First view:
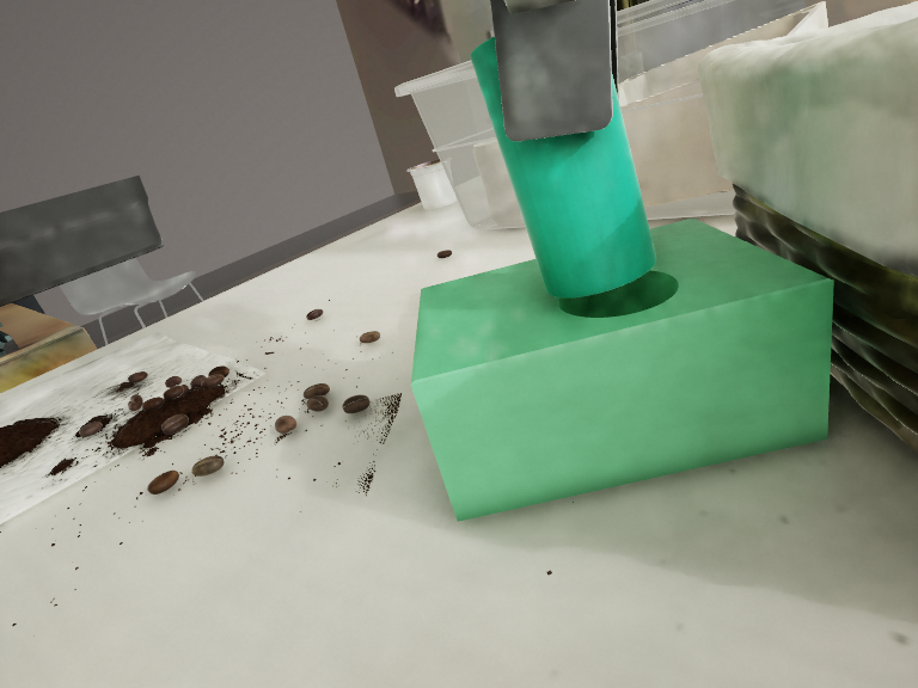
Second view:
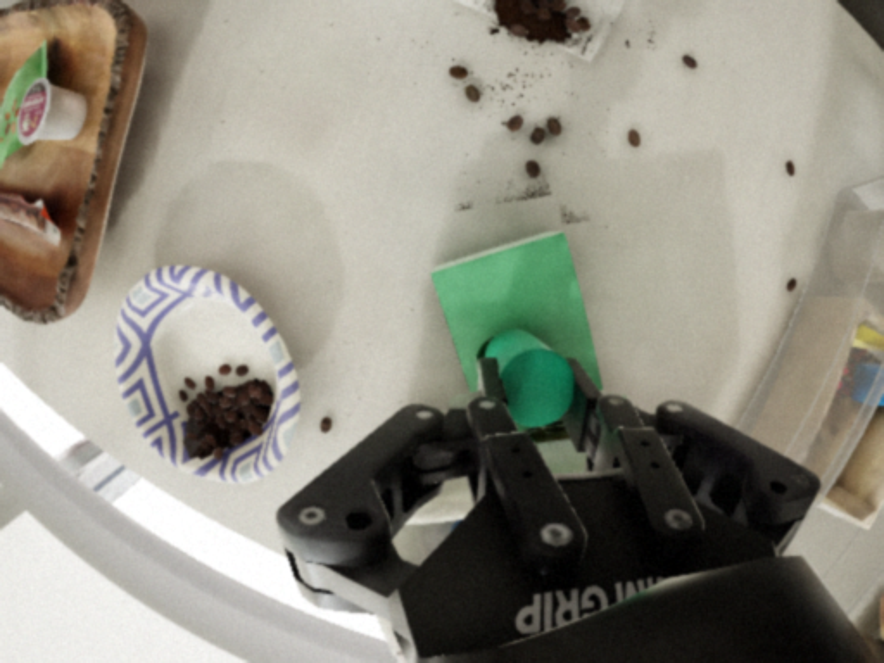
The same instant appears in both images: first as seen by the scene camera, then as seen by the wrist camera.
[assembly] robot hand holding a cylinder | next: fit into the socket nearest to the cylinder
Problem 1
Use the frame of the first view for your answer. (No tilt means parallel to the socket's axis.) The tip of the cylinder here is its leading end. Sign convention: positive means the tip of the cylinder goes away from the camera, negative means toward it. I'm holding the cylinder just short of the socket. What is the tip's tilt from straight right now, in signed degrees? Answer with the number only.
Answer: -2

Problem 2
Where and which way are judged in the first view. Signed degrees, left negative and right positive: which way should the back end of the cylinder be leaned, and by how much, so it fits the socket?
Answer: +7°

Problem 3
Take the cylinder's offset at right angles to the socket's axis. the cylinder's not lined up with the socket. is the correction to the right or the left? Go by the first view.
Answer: to the right

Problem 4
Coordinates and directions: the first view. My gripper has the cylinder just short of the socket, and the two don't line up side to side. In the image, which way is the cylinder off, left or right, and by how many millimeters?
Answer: Left, 3.3 mm

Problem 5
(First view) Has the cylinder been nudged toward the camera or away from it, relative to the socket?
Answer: Away from it
